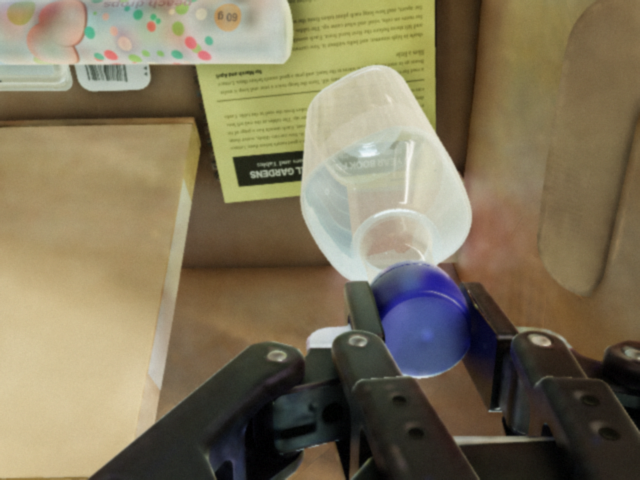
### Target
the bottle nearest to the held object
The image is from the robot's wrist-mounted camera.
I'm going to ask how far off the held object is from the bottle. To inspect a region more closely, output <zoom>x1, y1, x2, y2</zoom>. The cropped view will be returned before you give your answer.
<zoom>340, 210, 500, 370</zoom>
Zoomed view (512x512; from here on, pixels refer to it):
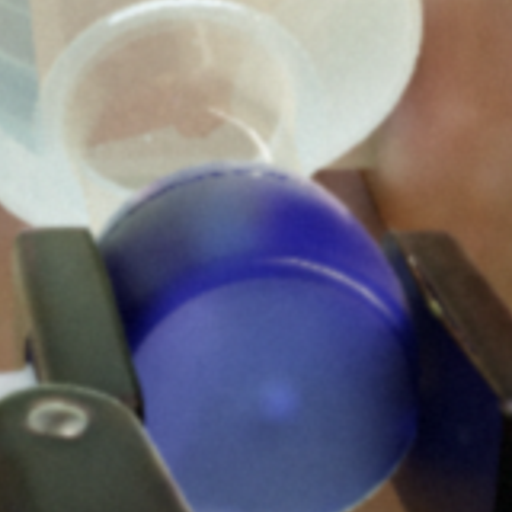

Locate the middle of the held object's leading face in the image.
(223, 289)

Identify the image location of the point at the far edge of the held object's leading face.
(253, 410)

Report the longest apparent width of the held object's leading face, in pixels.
294 px

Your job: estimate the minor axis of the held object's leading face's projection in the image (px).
255 px

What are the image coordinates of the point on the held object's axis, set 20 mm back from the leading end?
(260, 397)

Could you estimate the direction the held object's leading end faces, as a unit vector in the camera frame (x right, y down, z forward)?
[-0.01, -0.37, 0.93]

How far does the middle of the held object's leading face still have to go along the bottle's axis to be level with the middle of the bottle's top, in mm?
13.4 mm

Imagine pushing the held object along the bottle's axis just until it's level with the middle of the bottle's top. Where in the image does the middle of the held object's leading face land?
(205, 215)

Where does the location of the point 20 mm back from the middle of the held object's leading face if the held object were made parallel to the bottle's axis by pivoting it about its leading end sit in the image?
(255, 420)

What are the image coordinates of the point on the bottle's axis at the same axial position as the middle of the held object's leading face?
(218, 291)

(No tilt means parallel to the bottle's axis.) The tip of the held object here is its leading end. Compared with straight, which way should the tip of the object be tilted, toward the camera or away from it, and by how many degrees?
Toward the camera, 7°

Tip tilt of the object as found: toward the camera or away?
As found, the tip is tilted 7° away from the camera.

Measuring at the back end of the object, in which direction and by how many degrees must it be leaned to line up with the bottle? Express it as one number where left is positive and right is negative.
+2°

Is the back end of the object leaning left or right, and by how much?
Right, 2°
